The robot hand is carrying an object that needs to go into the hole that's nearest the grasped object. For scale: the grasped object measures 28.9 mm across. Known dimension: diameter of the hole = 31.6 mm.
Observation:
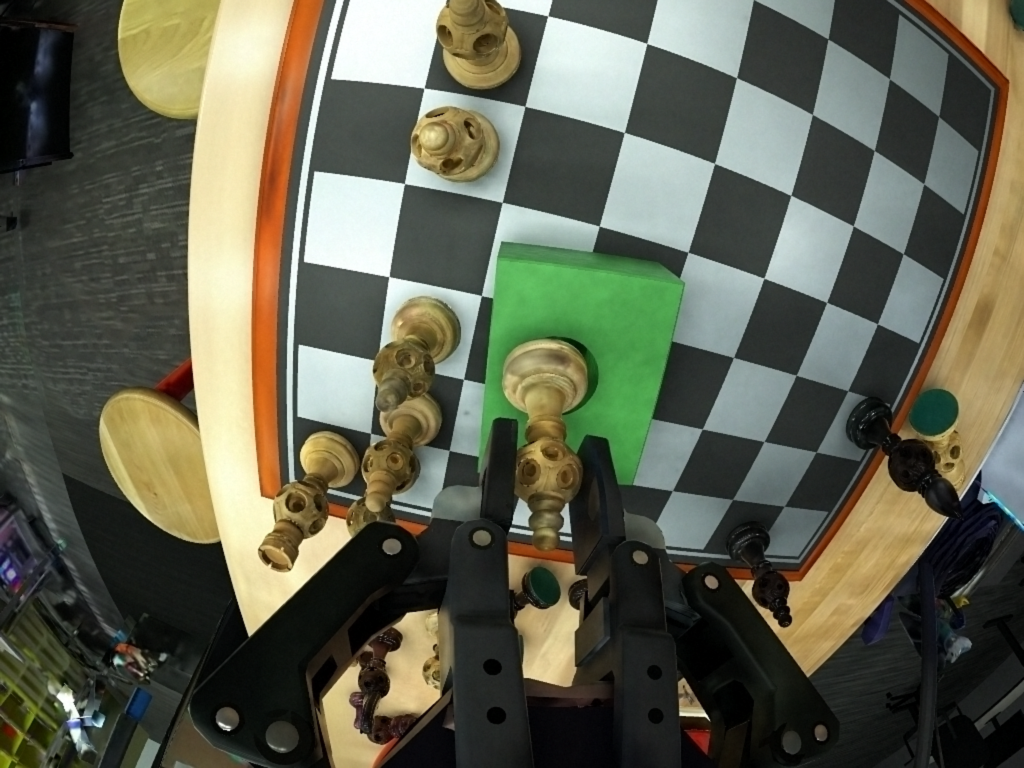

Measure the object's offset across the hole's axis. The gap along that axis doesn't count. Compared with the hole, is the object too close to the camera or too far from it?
Too close
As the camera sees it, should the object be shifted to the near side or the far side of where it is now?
the far side
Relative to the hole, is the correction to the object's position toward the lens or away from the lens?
Away from the lens
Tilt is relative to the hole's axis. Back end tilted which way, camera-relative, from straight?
Away from the camera.
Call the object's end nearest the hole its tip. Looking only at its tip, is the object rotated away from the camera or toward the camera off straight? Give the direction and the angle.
Toward the camera, 19°
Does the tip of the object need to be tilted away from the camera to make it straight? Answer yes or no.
yes
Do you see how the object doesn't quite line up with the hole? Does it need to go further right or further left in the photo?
It needs to go further right.
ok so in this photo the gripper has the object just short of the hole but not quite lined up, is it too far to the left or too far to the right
too far to the left
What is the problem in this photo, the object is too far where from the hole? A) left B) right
A
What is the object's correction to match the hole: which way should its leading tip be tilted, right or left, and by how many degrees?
Left, 4 degrees
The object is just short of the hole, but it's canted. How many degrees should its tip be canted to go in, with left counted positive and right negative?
+4°
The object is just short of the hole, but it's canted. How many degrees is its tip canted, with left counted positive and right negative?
-4°
